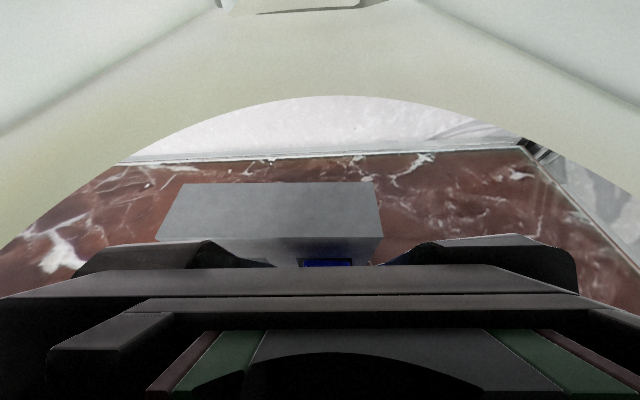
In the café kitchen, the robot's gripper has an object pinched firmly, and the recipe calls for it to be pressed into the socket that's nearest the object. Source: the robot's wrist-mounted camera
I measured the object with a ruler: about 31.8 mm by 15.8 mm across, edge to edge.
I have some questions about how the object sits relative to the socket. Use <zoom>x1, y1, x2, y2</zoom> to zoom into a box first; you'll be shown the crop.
<zoom>270, 200, 400, 330</zoom>
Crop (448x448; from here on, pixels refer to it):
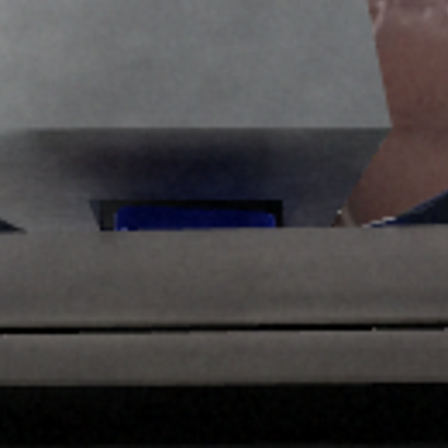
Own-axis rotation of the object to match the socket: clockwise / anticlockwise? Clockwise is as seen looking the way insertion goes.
Anticlockwise
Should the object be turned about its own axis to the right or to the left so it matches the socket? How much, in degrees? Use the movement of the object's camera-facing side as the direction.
9° left
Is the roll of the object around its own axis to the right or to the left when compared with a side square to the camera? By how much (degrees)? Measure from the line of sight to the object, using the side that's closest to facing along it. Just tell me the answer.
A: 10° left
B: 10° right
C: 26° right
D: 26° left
B
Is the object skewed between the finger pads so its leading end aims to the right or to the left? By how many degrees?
Hard to tell from this view: probably between 65° left and 10° right. I'd look again from closer, or from another side.
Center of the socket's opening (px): (192, 215)
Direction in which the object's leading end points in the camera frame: [0.00, -0.82, 0.57]
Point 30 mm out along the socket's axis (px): (194, 425)
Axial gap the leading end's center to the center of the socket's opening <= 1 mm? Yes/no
Yes
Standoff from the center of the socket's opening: 1 mm
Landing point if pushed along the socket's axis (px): (193, 213)
